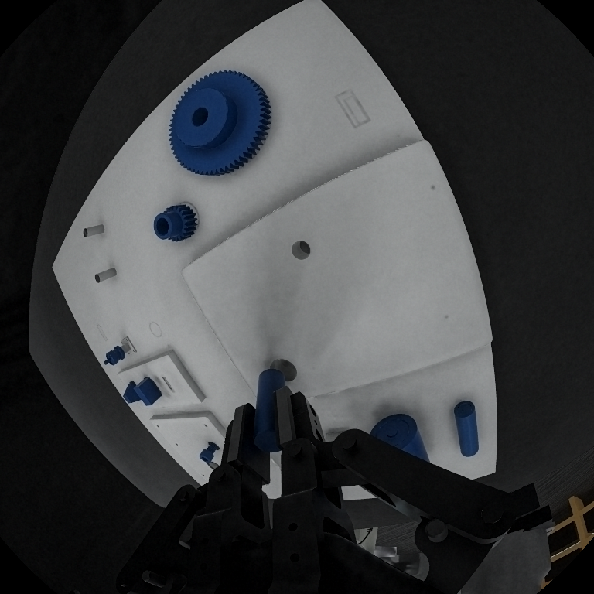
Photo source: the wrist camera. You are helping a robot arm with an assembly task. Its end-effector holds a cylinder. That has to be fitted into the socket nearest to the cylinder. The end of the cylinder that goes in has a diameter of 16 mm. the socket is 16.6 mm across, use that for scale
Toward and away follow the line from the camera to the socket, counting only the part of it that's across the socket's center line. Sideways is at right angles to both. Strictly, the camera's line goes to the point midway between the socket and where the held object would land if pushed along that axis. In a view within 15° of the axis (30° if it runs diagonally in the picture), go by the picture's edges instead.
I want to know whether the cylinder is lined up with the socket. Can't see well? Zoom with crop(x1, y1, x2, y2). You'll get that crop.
crop(190, 310, 340, 460)
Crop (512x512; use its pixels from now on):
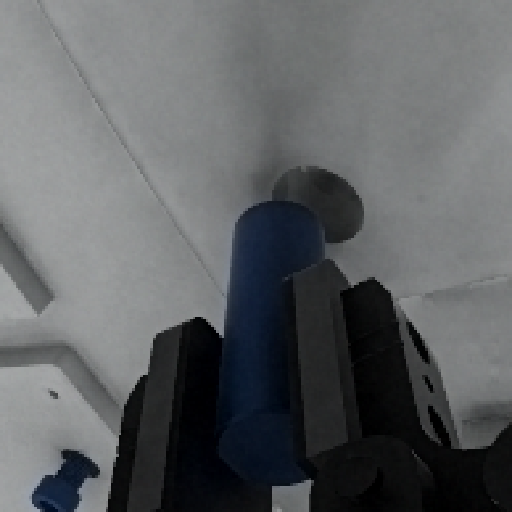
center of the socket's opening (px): [317, 206]
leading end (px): [278, 236]
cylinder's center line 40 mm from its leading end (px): [277, 398]
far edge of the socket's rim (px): [300, 235]
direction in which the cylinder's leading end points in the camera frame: [-0.07, -0.30, 0.95]
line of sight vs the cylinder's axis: 35°
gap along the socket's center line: 5.9 mm
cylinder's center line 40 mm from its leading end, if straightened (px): [180, 400]
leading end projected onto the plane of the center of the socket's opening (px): [290, 216]
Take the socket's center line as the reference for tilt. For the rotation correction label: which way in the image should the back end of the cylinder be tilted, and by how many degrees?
Left, 17°
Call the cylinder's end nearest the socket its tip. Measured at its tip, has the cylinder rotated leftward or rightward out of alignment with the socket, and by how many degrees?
Leftward, 17°
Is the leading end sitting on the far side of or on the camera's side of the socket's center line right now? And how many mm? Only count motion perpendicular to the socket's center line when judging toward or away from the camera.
far side, 5.4 mm
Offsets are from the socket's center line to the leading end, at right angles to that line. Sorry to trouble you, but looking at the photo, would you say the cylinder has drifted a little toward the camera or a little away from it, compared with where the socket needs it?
away
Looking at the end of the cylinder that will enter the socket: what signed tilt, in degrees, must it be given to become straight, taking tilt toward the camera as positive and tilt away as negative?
13°
